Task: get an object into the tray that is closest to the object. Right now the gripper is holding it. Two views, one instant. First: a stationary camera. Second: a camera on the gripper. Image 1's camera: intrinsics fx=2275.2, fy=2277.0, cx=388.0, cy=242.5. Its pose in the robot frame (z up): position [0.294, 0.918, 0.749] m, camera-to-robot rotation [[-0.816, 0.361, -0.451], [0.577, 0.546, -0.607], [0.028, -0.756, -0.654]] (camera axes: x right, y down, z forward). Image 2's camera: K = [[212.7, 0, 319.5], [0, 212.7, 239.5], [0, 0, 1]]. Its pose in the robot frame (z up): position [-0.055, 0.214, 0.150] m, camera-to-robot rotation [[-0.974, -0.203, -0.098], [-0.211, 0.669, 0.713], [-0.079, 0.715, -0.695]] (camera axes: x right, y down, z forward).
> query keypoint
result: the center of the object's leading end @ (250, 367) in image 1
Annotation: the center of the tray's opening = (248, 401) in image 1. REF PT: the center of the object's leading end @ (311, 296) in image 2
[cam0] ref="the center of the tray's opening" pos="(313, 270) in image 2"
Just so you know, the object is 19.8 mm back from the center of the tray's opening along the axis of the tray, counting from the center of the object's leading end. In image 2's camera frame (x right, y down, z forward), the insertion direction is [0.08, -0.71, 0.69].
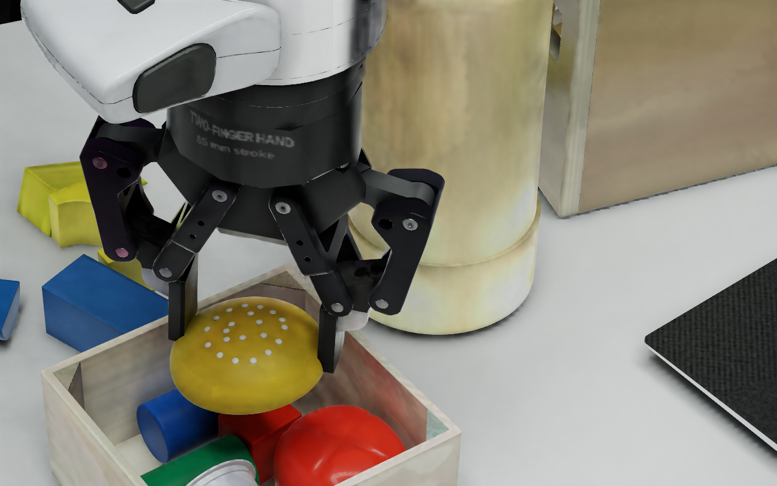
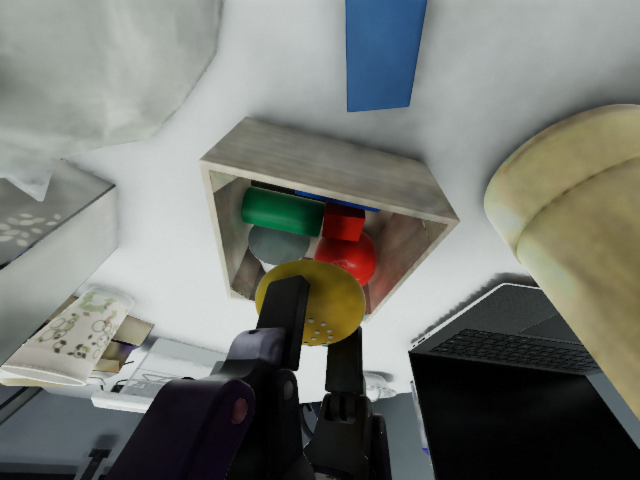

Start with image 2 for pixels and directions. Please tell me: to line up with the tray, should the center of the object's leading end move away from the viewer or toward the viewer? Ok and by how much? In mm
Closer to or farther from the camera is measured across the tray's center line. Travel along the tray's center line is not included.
0.3 mm toward
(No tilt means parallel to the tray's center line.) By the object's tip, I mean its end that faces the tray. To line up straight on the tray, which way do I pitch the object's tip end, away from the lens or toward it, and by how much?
Toward the lens, 8°
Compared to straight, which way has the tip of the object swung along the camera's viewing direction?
Away from the camera
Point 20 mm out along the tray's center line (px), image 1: (247, 367)
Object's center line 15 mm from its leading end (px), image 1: (246, 338)
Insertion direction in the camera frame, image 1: [-0.03, 0.76, 0.65]
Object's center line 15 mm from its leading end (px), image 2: (308, 318)
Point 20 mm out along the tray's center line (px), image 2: (310, 296)
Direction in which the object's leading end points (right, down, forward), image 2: [0.07, -0.61, 0.79]
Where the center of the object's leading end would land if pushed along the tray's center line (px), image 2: (314, 270)
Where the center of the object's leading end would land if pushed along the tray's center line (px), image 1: (250, 400)
